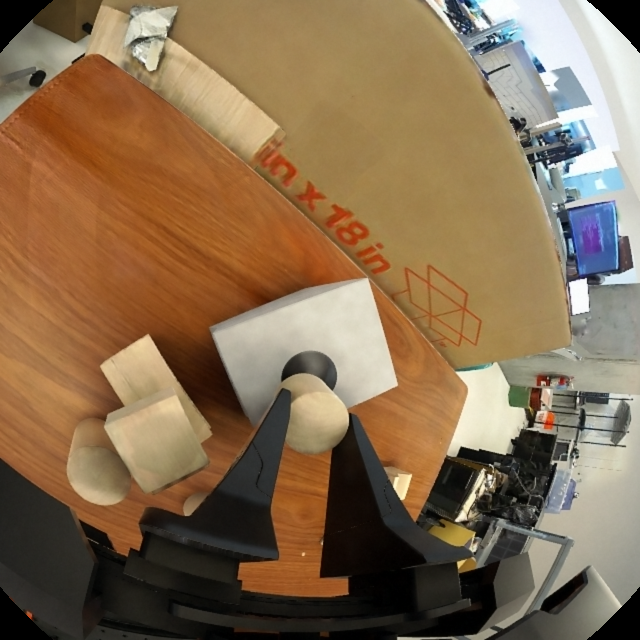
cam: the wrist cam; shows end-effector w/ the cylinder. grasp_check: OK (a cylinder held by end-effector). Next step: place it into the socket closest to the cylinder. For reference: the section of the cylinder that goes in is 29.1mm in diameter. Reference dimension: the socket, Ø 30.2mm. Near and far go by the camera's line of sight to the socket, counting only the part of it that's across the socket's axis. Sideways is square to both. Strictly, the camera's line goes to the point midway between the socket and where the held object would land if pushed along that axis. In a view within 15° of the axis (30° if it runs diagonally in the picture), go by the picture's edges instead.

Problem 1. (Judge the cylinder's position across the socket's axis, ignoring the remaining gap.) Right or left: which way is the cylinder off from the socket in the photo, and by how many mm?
Left, 9.3 mm
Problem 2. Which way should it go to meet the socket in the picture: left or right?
Right
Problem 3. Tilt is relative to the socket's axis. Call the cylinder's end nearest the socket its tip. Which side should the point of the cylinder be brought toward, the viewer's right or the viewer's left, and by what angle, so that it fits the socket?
The viewer's right, 1.6°
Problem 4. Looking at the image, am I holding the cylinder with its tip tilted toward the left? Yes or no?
Yes
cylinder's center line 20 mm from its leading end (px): (311, 415)
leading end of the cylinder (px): (301, 400)
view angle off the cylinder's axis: 23.1 deg
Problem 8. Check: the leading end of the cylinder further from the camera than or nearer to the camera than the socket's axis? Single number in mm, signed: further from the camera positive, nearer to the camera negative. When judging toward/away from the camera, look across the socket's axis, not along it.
5.3
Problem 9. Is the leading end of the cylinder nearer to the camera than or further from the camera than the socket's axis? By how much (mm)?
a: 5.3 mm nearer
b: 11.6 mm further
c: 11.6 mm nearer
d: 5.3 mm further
d
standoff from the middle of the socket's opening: 8.1 mm
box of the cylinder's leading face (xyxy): [273, 373, 329, 425]
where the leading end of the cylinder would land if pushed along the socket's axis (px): (299, 395)
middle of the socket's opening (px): (309, 378)
